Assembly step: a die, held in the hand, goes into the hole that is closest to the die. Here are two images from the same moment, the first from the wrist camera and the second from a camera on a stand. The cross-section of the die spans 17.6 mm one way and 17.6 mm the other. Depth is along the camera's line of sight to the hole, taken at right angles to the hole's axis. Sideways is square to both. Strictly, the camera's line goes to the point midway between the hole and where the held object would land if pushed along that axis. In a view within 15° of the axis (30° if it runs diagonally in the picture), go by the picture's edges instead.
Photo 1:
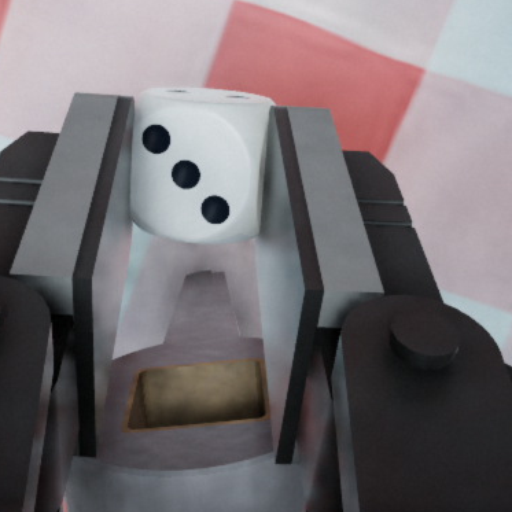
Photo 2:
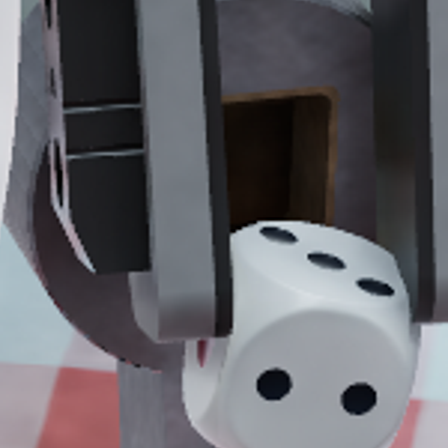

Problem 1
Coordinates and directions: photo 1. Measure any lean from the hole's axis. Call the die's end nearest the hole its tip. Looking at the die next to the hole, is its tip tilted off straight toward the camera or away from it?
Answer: Its tip is tilted off away from the camera.

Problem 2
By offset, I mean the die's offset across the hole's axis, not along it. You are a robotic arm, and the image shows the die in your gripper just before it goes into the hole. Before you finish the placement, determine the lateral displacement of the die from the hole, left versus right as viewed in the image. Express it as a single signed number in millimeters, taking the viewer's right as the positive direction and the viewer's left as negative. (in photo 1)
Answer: +3 mm

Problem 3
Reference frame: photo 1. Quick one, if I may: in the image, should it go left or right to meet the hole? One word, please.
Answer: left

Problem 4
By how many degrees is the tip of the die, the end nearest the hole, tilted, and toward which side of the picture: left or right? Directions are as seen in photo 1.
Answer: 9° to the left
